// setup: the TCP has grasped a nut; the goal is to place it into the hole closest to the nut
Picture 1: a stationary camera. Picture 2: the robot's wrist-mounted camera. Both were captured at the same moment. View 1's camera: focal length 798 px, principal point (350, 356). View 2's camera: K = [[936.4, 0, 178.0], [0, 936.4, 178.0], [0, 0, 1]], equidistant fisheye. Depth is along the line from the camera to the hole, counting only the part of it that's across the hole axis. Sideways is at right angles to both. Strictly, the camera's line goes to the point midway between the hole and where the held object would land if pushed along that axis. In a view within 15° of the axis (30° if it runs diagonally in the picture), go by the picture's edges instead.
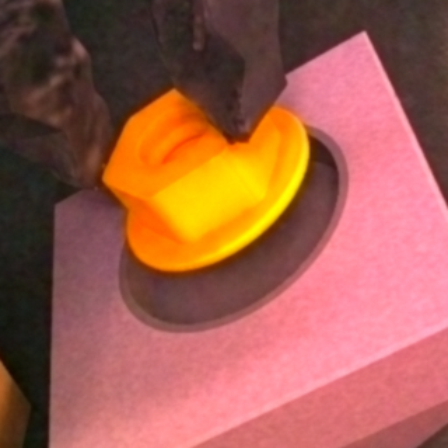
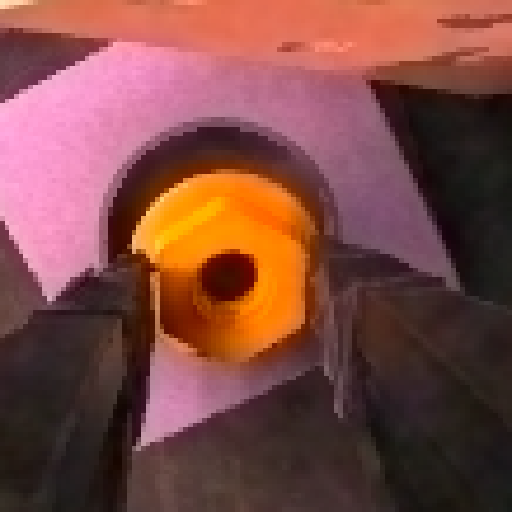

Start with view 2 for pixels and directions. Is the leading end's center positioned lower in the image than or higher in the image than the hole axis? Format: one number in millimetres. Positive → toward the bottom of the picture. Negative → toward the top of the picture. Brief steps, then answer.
Leading end at (226, 266), hole at (219, 240)
Gap along the axis ≈ 3.2 mm
Pushed straight in, it lands at (226, 261)
Its miss has a component of 21.9 px toward the bottom of the picture
Scale that way ≈ 5.44 px/mm
Offset = 21.9 / 5.44 = 4.0 mm
Answer: 4.0

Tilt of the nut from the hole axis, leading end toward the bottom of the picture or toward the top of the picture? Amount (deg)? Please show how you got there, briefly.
Leading end at (226, 266)
10 mm back along its center line: (230, 284)
If it were straight, that would be at (229, 283)
The difference has a component of 1.0 px toward the bottom of the picture
At about 5.81 px/mm, that's 1.0 / 5.81 = 0.2 mm
Its rear end leans asin(0.2 / 10) = 1° that way, so its leading end points toward the top of the picture
Answer: 1° up

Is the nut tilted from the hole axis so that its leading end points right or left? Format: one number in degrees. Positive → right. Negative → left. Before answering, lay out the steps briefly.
Leading end at (226, 266)
10 mm back along its center line: (230, 284)
If it were straight, that would be at (229, 283)
The difference has a component of 1.2 px right
At about 6.07 px/mm, that's 1.2 / 6.07 = 0.2 mm
Its rear end leans asin(0.2 / 10) = 1° that way, so its leading end points left
Answer: -1
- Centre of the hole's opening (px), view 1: (228, 220)
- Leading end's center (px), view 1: (218, 189)
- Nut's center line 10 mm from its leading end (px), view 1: (183, 145)
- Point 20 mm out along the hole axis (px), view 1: (155, 132)
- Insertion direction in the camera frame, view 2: [0.01, -0.18, 0.98]
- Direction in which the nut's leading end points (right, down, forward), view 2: [-0.01, -0.20, 0.98]
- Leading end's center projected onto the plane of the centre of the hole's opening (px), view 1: (228, 202)

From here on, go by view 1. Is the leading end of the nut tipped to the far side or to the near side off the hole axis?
Near side

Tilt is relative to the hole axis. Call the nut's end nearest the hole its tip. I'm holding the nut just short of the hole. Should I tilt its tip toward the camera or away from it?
Away from the camera.

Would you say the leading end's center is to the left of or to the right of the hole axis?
Right
